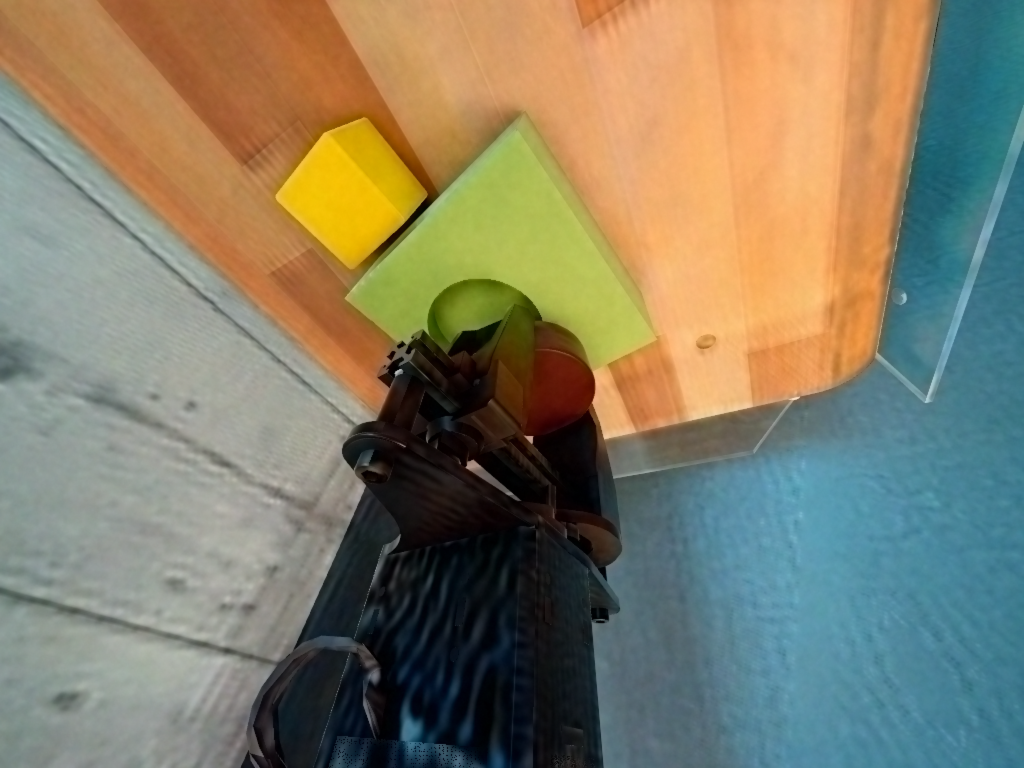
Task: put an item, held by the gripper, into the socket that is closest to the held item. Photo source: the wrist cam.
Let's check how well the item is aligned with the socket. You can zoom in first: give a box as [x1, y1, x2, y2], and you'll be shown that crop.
[350, 160, 720, 530]
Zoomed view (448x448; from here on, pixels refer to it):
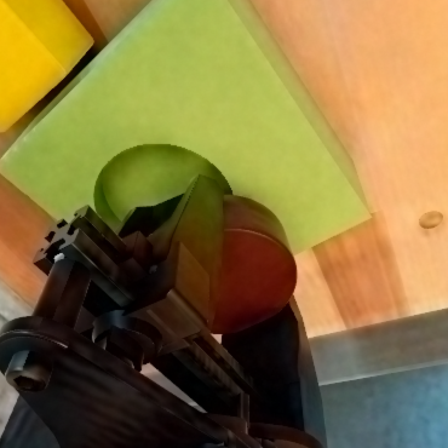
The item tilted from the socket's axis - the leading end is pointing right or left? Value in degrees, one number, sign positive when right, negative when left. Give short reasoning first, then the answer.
Leading end at [219, 250]
10 mm back along its center line: [222, 272]
If it were straight, that would be at [217, 273]
The difference has a component of 4.5 px right
At about 3.44 px/mm, that's 4.5 / 3.44 = 1.3 mm
Its rear end leans asin(1.3 / 10) = 7° that way, so its leading end points left
Final answer: -7
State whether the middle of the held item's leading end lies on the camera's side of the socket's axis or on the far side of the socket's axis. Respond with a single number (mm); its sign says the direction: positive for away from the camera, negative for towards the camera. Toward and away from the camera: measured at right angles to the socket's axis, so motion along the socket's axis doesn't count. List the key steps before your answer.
Leading end at [219, 250], socket at [164, 209]
Gap along the axis ≈ 2.8 mm
Pushed straight in, it lands at [220, 245]
Its miss has a component of 26.2 px away from the camera
Scale that way ≈ 2.6 px/mm
Offset = 26.2 / 2.6 = 10.1 mm
Final answer: 10.1
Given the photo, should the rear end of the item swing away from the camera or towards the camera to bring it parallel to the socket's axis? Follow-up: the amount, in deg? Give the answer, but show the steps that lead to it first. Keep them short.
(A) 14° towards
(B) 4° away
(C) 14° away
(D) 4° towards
Leading end at [219, 250]
10 mm back along its center line: [222, 272]
If it were straight, that would be at [217, 273]
The difference has a component of 1.7 px towards the camera
At about 2.51 px/mm, that's 1.7 / 2.51 = 0.7 mm
Its rear end leans asin(0.7 / 10) = 4° that way, so its leading end points away from the camera
Final answer: B
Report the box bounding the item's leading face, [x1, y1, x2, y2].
[153, 192, 286, 298]
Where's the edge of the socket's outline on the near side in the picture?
[170, 144]
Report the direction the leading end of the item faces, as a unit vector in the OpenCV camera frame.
[-0.05, -0.65, 0.76]
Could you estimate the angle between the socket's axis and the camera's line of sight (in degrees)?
37
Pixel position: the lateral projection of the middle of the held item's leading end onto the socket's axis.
[162, 215]
